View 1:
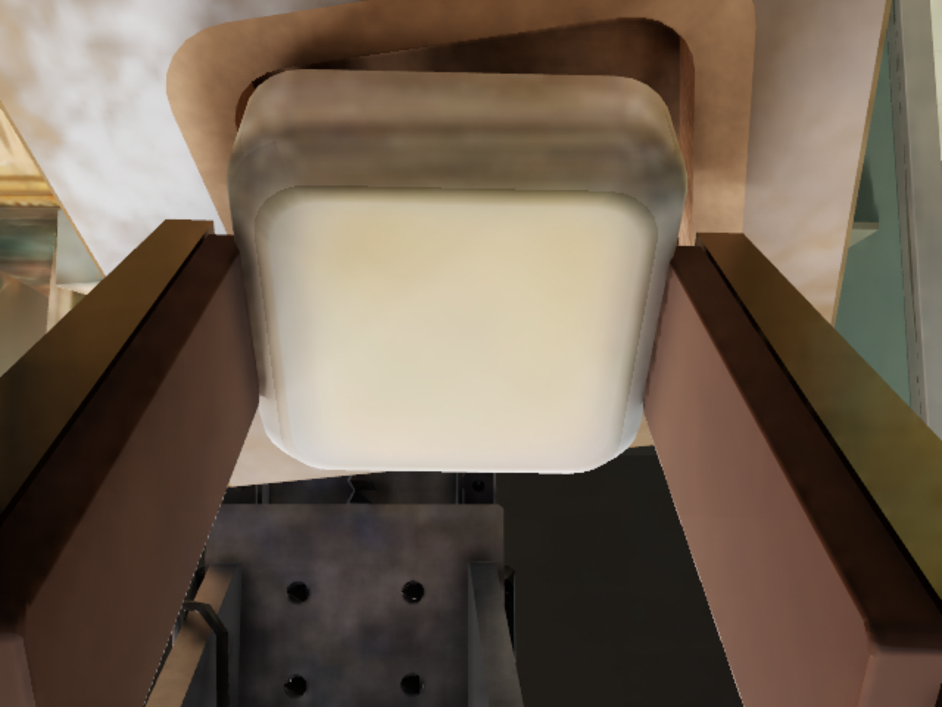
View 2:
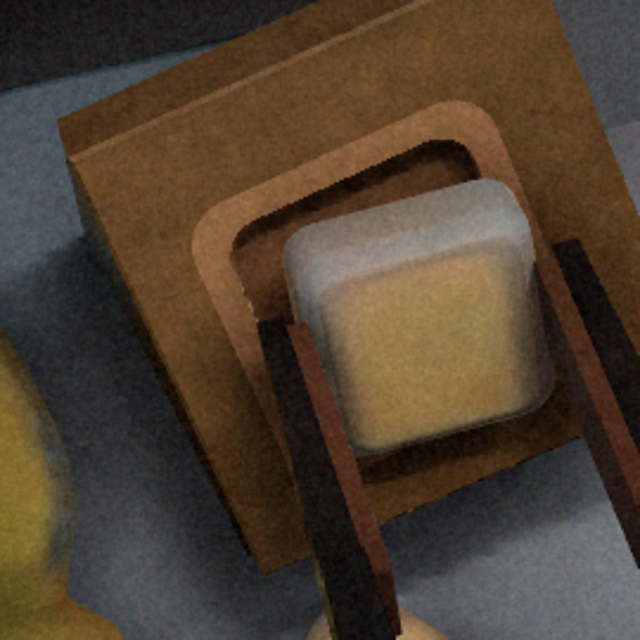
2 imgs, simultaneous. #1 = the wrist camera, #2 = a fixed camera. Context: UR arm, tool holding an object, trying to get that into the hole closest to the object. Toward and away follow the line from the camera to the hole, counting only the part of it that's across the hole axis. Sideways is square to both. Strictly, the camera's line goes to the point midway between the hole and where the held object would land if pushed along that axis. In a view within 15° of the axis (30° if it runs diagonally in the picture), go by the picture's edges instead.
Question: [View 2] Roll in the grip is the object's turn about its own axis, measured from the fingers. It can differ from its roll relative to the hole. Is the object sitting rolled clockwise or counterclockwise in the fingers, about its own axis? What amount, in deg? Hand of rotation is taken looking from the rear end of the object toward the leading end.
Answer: clockwise, 0.1°
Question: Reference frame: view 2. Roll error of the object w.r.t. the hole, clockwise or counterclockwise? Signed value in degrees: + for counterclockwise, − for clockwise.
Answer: -10.5
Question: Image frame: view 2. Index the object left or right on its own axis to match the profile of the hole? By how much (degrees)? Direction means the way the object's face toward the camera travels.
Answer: left, 10.5°
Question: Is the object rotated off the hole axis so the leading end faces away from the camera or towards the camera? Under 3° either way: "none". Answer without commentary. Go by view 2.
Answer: towards
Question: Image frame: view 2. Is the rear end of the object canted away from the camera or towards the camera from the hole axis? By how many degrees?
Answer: away, 8.1°
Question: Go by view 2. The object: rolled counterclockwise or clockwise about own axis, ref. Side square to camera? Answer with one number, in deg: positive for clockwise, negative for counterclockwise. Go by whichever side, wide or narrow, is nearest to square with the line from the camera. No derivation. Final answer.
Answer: 12.2
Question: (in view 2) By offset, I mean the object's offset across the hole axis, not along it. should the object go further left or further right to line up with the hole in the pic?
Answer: further left
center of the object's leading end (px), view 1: [455, 247]
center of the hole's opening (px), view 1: [483, 223]
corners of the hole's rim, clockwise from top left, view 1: [214, 75], [695, 7], [690, 336], [334, 375]
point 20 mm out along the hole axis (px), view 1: [489, 398]
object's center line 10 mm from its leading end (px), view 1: [453, 320]
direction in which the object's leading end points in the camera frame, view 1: [0.00, -0.66, 0.75]
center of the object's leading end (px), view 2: [411, 302]
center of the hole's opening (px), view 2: [388, 294]
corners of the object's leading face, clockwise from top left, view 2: [274, 229], [508, 167], [544, 372], [318, 432]
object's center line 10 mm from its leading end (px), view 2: [427, 335]
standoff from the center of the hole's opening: 4 mm
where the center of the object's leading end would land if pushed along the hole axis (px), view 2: [407, 293]
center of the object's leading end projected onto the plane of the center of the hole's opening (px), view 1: [455, 218]
